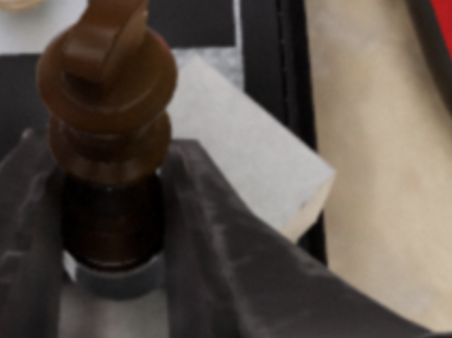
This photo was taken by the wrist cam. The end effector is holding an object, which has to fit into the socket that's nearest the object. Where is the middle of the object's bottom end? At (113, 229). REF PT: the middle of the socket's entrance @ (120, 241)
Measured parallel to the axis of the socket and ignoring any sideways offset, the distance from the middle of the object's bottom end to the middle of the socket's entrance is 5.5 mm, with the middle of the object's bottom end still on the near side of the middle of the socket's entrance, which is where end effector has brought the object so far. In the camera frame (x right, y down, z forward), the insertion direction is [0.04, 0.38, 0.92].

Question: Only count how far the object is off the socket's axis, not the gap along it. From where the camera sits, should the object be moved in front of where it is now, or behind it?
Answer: in front
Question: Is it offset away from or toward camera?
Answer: Away
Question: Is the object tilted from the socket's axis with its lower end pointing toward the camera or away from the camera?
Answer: toward
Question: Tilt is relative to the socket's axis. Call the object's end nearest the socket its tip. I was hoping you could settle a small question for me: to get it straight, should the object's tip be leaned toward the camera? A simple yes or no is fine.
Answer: No
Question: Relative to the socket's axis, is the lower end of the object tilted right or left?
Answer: left
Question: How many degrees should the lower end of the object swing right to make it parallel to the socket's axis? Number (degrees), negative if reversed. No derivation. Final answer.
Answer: 5
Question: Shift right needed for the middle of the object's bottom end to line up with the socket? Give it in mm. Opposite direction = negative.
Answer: 0.5
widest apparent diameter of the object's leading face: 110 px
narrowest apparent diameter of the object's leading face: 99 px
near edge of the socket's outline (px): (134, 299)
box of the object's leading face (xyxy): [58, 180, 168, 280]
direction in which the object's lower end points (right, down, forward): [-0.01, 0.51, 0.86]
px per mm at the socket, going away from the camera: 5.9
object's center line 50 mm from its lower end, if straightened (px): (81, 100)
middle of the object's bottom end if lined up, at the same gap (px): (118, 232)
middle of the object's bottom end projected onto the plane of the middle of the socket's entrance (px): (116, 238)
